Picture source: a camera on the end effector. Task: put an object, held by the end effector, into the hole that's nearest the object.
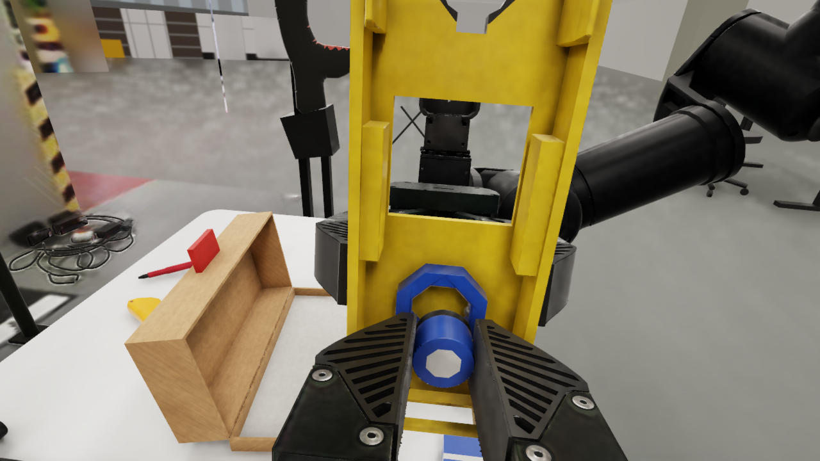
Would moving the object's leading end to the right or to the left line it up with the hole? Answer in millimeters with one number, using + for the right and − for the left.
-1.0

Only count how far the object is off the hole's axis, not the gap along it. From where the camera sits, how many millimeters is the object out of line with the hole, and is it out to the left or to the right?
1.0 mm, to the right

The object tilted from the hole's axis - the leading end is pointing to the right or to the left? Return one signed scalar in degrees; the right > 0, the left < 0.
0

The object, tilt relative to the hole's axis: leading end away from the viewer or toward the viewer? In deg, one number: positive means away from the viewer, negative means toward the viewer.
0

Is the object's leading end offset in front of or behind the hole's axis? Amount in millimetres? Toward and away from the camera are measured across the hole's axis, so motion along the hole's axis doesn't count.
4.7 mm behind

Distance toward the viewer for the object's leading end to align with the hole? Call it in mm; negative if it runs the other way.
4.7
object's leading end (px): (442, 330)
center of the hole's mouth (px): (439, 313)
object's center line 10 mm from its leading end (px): (443, 346)
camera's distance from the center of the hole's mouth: 16.3 cm
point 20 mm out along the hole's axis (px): (440, 345)
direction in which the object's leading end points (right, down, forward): [0.06, -0.37, 0.93]

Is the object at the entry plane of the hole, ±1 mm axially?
no
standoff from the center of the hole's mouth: 4.4 mm
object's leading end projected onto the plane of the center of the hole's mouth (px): (442, 323)
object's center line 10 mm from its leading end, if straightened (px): (443, 346)
